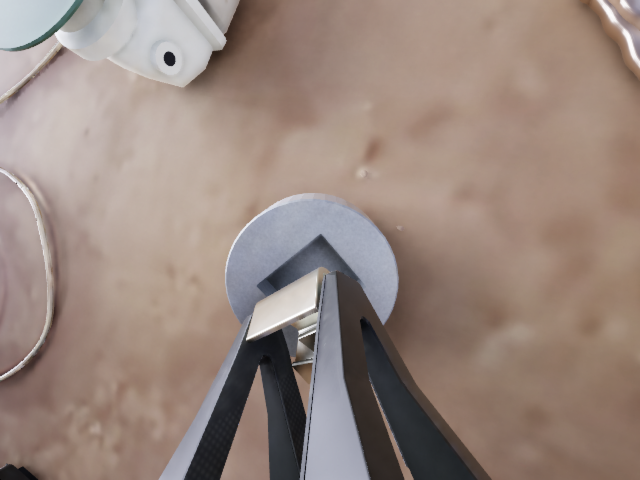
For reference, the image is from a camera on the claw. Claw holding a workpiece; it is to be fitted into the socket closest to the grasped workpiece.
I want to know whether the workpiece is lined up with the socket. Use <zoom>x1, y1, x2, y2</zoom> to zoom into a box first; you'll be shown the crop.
<zoom>200, 200, 430, 430</zoom>
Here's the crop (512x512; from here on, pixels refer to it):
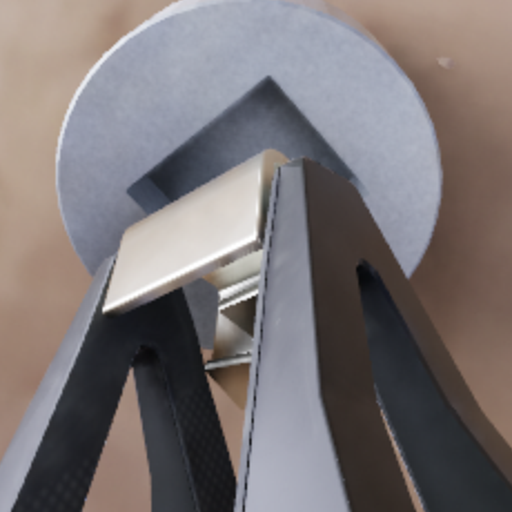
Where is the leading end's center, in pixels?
(244, 220)
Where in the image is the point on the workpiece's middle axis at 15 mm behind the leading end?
(237, 300)
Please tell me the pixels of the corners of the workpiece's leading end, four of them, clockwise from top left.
(130, 220), (269, 140), (363, 220), (226, 281)
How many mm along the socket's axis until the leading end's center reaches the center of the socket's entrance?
16.7 mm
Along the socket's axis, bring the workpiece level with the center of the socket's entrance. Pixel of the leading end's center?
(249, 180)
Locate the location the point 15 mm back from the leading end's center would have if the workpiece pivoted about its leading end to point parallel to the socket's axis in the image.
(239, 268)
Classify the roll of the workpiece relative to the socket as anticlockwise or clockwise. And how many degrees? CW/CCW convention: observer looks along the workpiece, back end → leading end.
0°
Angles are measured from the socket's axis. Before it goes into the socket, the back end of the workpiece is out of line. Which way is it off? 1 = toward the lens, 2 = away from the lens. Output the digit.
2
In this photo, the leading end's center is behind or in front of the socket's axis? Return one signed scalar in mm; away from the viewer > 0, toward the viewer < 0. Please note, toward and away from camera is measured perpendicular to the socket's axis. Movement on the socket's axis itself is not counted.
-2.6
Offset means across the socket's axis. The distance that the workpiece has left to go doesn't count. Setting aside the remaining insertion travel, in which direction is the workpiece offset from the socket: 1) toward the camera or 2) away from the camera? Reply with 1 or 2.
1
